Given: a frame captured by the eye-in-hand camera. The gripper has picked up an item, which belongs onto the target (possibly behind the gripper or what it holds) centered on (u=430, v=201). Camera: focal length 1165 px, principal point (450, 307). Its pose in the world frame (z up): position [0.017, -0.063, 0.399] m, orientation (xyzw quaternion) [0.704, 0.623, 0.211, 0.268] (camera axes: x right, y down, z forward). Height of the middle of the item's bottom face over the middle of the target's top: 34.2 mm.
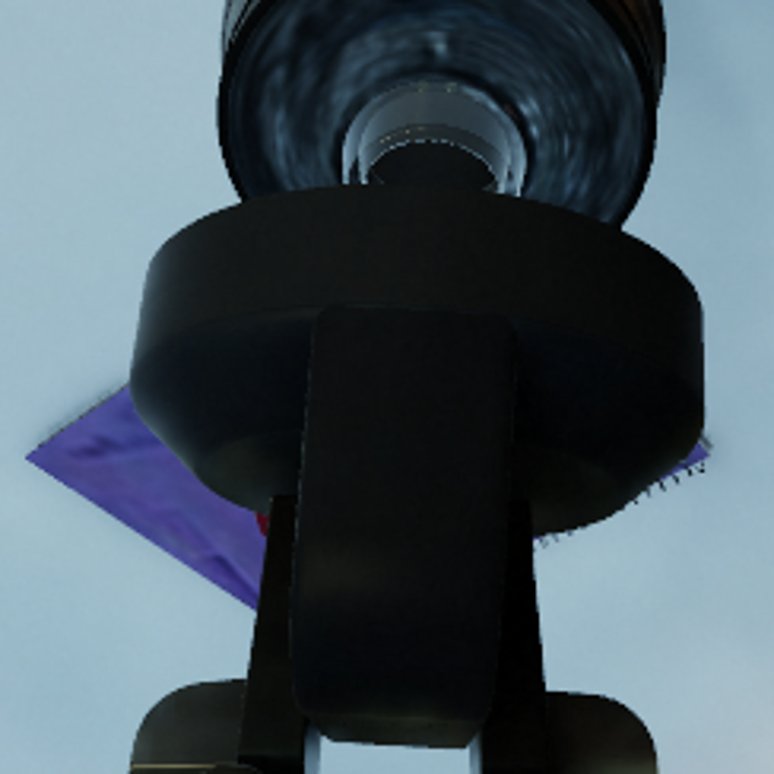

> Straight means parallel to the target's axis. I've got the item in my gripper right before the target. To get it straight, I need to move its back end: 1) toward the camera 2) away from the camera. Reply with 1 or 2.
1

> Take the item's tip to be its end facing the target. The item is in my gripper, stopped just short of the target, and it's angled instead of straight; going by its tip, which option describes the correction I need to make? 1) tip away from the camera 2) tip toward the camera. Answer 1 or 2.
1

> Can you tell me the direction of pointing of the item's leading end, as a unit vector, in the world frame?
[-0.43, 0.08, -0.90]

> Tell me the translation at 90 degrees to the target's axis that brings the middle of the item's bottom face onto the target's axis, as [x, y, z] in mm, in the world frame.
[3.5, -1.3, 0.0]

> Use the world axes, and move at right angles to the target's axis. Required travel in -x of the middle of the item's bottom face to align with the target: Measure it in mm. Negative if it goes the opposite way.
-3.5

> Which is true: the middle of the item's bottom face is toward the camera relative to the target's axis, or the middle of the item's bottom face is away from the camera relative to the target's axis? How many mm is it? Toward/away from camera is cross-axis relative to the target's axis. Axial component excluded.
3.7 mm toward

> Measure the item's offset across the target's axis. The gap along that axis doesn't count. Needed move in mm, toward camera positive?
-3.7 mm

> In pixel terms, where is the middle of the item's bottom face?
(423, 321)

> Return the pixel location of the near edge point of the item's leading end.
(438, 183)

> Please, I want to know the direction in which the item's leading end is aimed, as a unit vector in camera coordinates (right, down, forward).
[0.05, -0.91, 0.41]

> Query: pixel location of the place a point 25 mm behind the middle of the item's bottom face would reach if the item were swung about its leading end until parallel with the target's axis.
(412, 454)

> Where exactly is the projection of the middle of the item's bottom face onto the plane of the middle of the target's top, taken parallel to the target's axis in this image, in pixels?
(435, 183)

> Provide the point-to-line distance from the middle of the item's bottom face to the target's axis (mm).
3.7
